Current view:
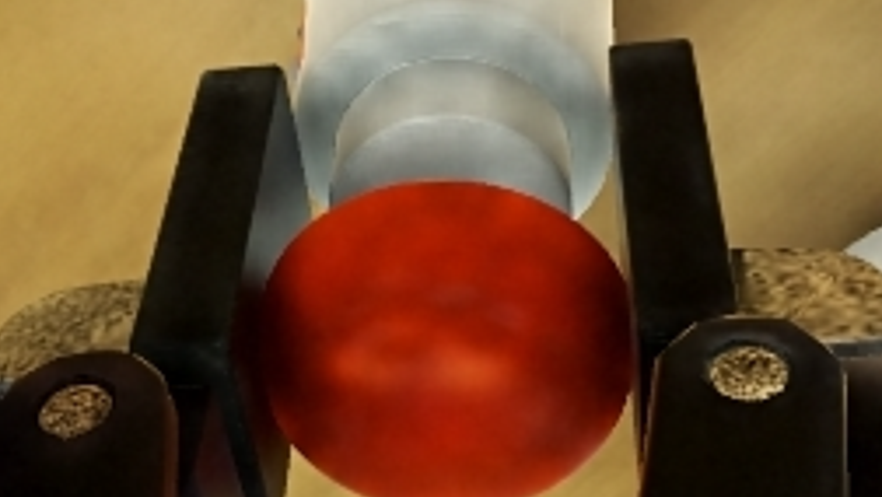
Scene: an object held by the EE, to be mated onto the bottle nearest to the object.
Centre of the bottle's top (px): (449, 220)
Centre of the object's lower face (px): (447, 322)
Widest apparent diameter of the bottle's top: 243 px
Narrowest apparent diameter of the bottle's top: 190 px
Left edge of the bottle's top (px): (325, 215)
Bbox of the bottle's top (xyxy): [328, 120, 571, 311]
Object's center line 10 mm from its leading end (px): (443, 413)
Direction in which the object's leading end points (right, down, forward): [0.04, -0.62, 0.79]
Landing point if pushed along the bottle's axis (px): (451, 198)
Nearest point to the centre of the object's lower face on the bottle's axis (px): (444, 345)
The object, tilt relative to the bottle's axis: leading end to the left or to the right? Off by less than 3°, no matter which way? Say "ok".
ok
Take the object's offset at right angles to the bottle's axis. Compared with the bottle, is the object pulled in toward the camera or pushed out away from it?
Pulled in
